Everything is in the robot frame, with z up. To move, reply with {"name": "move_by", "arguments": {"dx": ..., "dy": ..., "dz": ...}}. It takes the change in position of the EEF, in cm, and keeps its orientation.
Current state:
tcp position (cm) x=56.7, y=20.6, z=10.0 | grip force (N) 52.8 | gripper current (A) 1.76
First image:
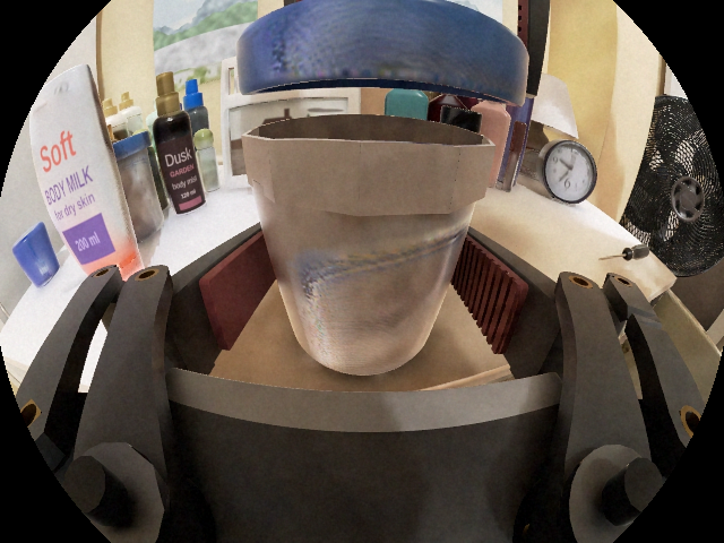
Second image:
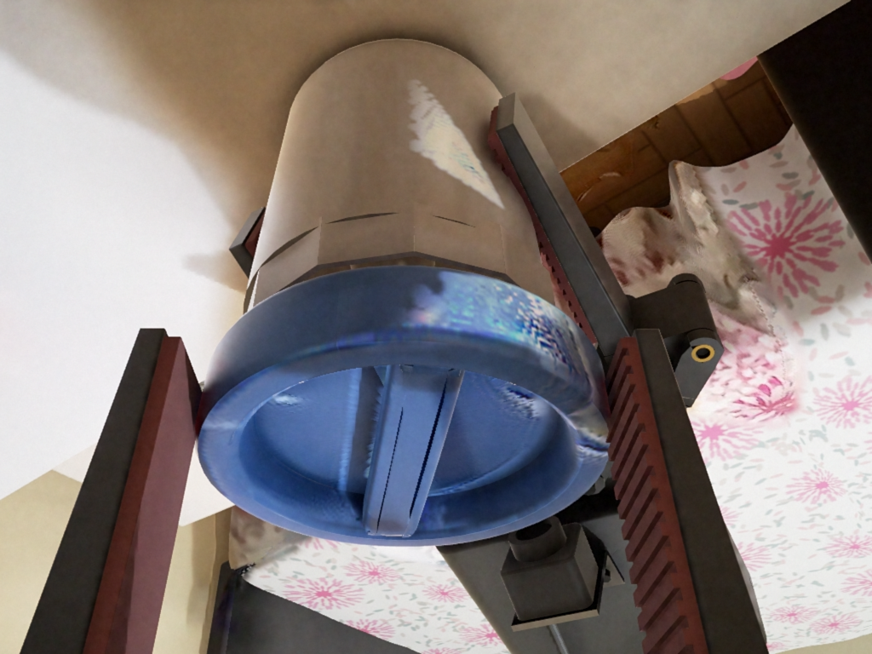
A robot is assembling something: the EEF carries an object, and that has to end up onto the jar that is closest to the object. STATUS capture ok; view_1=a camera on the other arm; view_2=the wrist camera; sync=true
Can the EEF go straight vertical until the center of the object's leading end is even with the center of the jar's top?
{"name": "move_by", "arguments": {"dx": 0.0, "dy": 0.0, "dz": -1.2}}
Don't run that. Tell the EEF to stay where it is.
{"name": "move_by", "arguments": {"dx": 0.0, "dy": 0.0, "dz": 0.0}}
